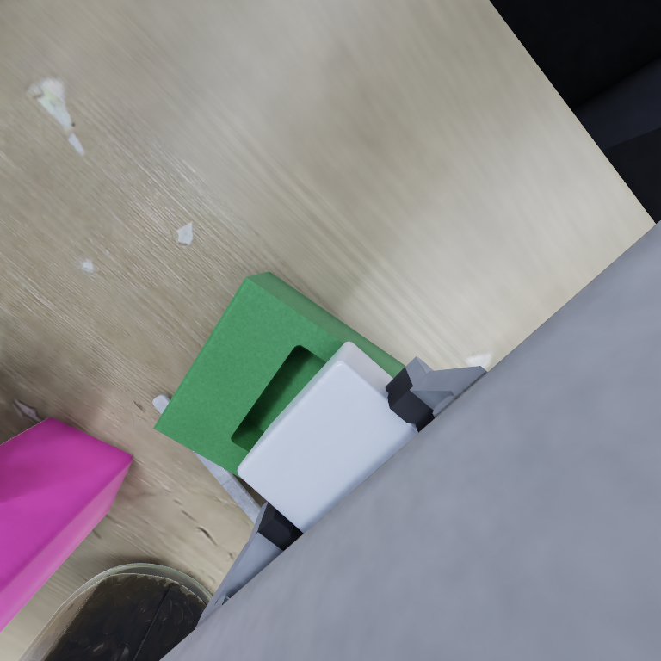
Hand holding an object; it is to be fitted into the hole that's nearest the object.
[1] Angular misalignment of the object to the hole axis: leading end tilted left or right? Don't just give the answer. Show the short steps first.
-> Leading end at (354, 429)
20 mm back along its center line: (350, 459)
If it were straight, that would be at (358, 463)
The difference has a component of 8.1 px left
At about 2.84 px/mm, that's 8.1 / 2.84 = 2.9 mm
Its tail end leans asin(2.9 / 20) = 8° that way, so its leading end points right
=> right
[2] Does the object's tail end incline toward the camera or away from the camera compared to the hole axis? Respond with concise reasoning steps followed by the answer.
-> Leading end at (354, 429)
20 mm back along its center line: (350, 459)
If it were straight, that would be at (358, 463)
The difference has a component of 4.0 px toward the camera
At about 2.4 px/mm, that's 4.0 / 2.4 = 1.7 mm
Its tail end leans asin(1.7 / 20) = 5° that way, so its leading end points away from the camera
=> toward
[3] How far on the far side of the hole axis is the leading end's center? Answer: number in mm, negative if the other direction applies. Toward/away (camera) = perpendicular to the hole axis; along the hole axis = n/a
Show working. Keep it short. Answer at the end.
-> Leading end at (354, 429), hole at (315, 427)
Gap along the axis ≈ 6.2 mm
Pushed straight in, it lands at (353, 421)
Its miss has a component of 7.1 px toward the camera
Scale that way ≈ 1.98 px/mm
Offset = 7.1 / 1.98 = 3.6 mm
=> -3.6
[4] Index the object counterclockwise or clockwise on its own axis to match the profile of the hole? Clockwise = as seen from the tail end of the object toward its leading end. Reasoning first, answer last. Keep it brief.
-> Across its leading end, its midline runs from (305, 386) to (403, 473)
Matched to the hole, that would run from (301, 390) to (407, 469)
So it's rolled about 5° clockwise
=> counterclockwise
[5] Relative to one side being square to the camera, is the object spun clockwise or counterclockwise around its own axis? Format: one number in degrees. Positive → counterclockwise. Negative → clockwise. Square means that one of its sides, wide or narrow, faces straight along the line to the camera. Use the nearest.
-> -34
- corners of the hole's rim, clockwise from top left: (297, 342), (405, 414), (330, 499), (228, 440)
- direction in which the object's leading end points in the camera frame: [0.16, -0.17, 0.97]
